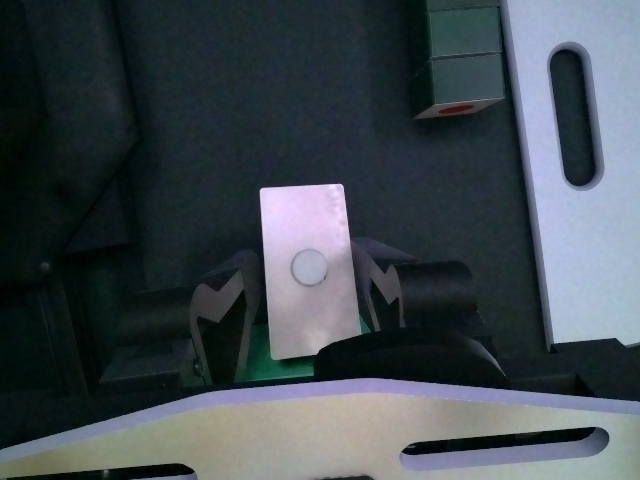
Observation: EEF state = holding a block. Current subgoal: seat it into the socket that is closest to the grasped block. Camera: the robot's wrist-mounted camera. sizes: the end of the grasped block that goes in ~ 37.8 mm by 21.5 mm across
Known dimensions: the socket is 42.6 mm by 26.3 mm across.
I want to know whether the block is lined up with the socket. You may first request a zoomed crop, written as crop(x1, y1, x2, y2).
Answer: crop(170, 130, 450, 410)
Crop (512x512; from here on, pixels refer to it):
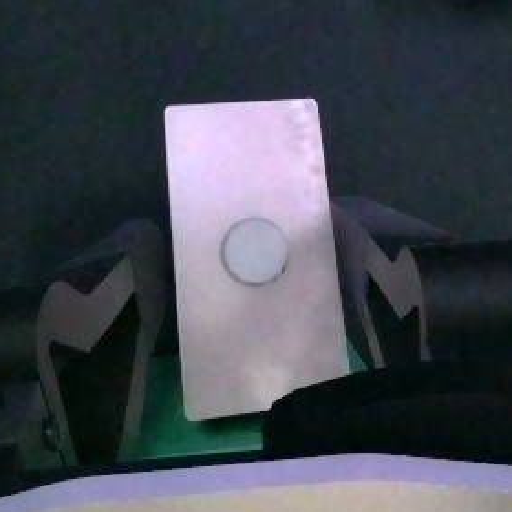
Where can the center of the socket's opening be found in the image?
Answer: (262, 413)
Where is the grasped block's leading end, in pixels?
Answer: (263, 407)
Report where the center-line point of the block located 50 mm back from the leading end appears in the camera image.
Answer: (247, 197)
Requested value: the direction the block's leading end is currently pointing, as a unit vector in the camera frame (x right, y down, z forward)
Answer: [0.08, 0.99, -0.13]
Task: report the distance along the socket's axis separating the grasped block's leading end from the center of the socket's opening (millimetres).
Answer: 2.3 mm
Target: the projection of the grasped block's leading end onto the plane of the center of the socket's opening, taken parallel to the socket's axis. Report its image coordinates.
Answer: (264, 417)
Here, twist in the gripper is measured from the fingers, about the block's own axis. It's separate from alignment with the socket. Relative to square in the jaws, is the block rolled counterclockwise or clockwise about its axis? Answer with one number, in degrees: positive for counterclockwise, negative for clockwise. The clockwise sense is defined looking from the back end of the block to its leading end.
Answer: 7
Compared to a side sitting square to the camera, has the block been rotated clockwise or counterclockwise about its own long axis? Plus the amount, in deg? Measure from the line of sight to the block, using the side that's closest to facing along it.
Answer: counterclockwise, 5°
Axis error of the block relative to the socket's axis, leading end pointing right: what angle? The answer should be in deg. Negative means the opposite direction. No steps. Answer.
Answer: -1
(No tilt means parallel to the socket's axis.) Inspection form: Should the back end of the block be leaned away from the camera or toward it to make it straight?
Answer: The back end should be leaned 12° toward the camera.
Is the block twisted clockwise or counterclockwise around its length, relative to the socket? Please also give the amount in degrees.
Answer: counterclockwise, 4°
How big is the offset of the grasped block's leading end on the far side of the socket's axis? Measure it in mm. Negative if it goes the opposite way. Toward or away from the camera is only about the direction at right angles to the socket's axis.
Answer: -2.8
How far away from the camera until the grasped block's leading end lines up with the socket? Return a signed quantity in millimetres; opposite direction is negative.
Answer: 2.8
